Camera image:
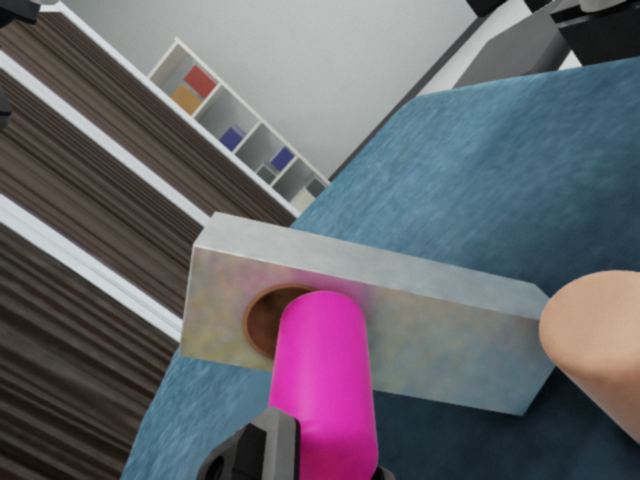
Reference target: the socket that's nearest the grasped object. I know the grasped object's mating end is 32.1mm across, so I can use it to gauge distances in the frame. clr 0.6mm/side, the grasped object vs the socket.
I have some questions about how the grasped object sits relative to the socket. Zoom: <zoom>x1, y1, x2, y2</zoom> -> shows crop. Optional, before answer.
<zoom>180, 160, 500, 480</zoom>
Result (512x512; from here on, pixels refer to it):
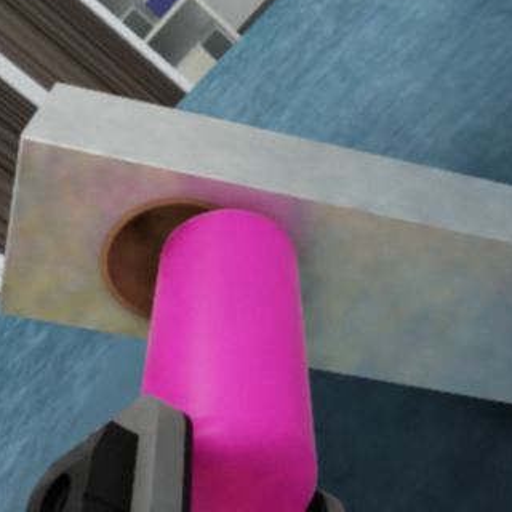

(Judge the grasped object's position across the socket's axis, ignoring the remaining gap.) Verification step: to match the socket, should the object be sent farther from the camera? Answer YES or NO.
YES

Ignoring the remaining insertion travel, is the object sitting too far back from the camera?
No.

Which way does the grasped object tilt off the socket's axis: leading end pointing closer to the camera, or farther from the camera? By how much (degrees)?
Closer, 4.2 degrees

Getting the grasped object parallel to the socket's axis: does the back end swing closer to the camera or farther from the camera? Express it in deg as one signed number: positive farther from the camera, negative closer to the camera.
-4.2
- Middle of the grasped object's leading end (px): (228, 264)
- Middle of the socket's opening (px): (178, 264)
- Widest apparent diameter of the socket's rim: 142 px
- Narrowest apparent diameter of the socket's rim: 114 px
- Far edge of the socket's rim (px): (179, 319)
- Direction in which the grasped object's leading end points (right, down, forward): [-0.01, -0.47, 0.88]
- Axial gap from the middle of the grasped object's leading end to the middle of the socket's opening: 1.8 mm
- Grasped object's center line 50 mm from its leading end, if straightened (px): (239, 463)
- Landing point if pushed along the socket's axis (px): (228, 259)
